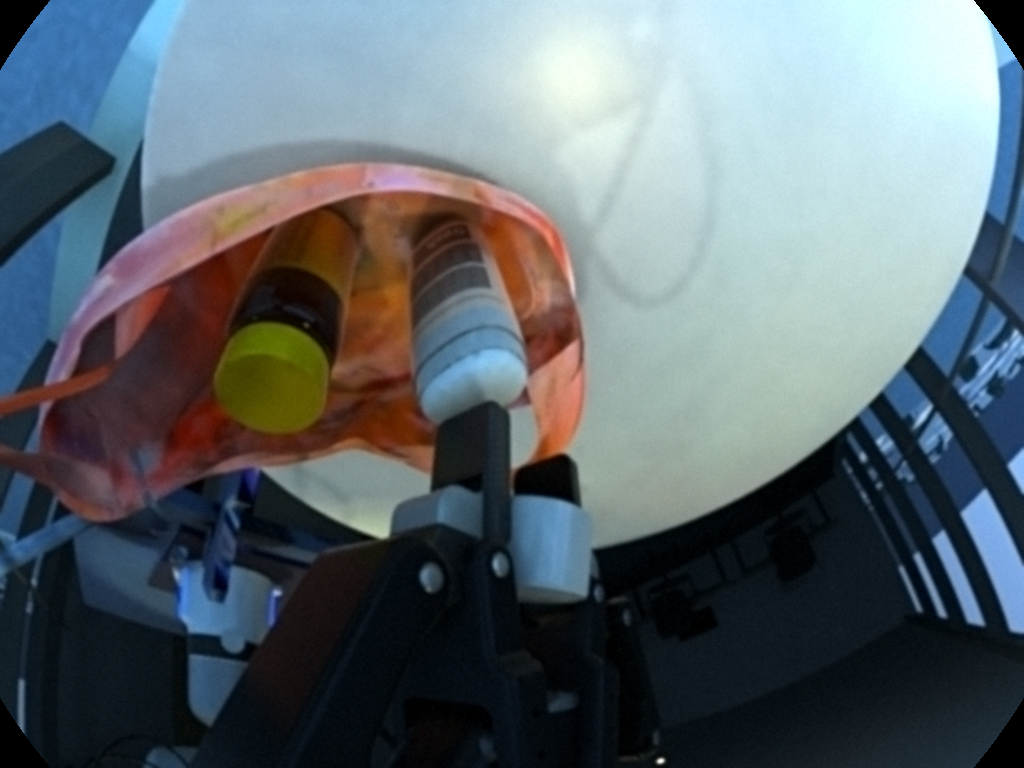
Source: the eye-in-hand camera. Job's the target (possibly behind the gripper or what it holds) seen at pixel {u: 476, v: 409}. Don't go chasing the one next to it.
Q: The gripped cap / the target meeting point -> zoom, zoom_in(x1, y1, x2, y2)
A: zoom_in(380, 330, 710, 660)
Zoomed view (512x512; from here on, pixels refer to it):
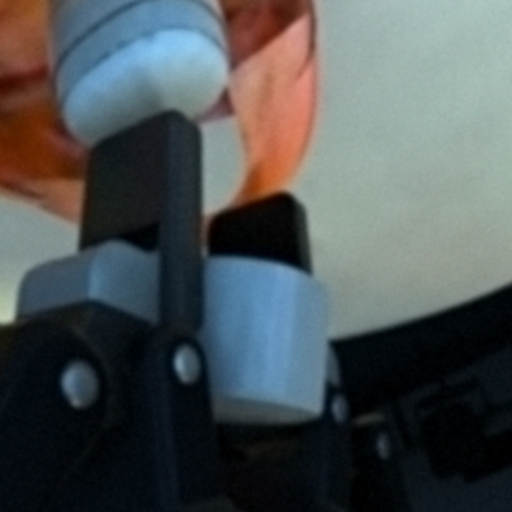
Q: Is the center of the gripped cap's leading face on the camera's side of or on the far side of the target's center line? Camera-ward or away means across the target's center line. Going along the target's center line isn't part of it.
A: Camera's side
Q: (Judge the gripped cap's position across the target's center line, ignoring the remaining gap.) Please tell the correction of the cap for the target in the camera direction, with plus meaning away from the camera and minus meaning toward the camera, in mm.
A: +1 mm
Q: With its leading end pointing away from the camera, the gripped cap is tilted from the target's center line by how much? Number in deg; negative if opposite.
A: -6
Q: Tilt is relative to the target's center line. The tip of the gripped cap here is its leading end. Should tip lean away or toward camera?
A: away
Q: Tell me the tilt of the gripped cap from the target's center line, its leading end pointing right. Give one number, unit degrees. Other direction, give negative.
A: +19
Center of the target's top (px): (150, 124)
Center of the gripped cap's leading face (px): (205, 292)
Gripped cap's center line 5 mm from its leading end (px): (201, 319)
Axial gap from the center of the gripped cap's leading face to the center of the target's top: 41 mm
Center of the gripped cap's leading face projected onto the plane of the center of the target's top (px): (166, 116)
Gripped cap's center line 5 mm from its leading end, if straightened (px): (211, 318)
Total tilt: 20°
